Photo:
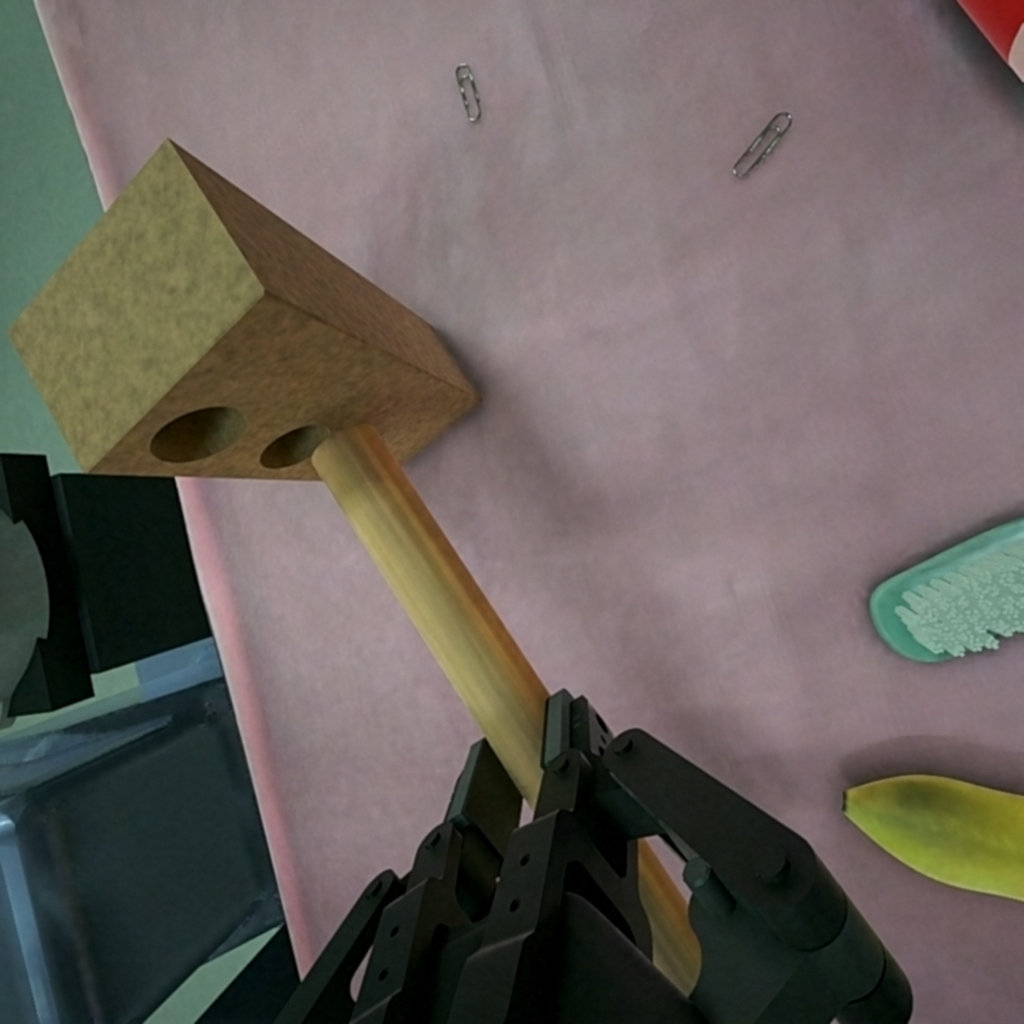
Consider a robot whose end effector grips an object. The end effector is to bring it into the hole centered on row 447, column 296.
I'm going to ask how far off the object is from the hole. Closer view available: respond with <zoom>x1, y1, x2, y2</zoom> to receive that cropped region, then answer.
<zoom>190, 330, 530, 670</zoom>
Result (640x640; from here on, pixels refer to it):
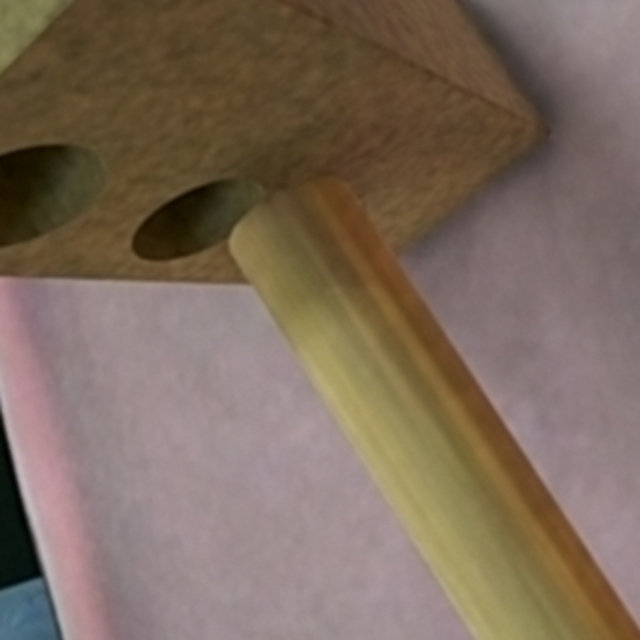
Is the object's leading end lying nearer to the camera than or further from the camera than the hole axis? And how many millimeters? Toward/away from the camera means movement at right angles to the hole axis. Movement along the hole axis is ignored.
2.4 mm nearer
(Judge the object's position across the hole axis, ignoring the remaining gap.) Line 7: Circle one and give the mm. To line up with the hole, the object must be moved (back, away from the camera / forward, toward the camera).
Back, away from the camera, 2.4 mm
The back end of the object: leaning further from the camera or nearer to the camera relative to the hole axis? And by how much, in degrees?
0.4 degrees further
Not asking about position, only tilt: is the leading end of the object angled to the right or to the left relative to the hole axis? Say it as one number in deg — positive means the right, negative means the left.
-0.6
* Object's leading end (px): [288, 215]
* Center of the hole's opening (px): [200, 220]
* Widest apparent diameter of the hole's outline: 144 px
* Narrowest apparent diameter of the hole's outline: 61 px
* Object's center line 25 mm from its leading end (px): [356, 321]
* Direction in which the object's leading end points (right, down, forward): [-0.56, -0.82, 0.12]
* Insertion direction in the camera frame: [-0.55, -0.82, 0.13]
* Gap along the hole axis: 8.5 mm
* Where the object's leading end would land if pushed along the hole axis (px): [265, 179]
